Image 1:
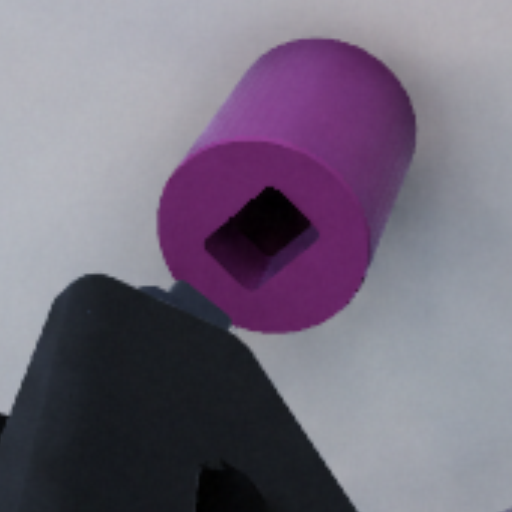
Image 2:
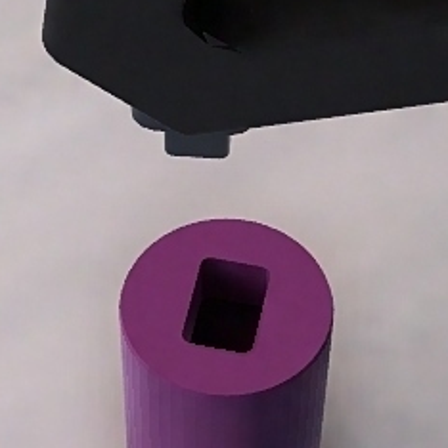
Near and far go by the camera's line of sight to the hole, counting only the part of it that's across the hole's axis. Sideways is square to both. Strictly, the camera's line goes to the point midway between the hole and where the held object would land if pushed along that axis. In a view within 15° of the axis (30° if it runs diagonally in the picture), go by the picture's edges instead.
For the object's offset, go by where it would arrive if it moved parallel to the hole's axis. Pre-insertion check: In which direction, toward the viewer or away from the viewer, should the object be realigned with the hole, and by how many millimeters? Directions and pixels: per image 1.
Away from the viewer, 3.6 mm
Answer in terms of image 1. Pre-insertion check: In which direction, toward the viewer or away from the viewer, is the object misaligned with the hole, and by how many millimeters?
Toward the viewer, 3.6 mm
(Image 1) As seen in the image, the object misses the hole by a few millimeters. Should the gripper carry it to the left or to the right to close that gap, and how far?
To the right, 2.2 mm
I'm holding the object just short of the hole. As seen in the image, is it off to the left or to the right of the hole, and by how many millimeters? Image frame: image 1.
To the left, 2.2 mm
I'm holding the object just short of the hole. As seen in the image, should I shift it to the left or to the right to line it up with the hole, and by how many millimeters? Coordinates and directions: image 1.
To the right, 2.2 mm
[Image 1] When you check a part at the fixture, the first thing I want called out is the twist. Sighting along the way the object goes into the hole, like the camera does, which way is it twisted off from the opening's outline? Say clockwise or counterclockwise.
counterclockwise
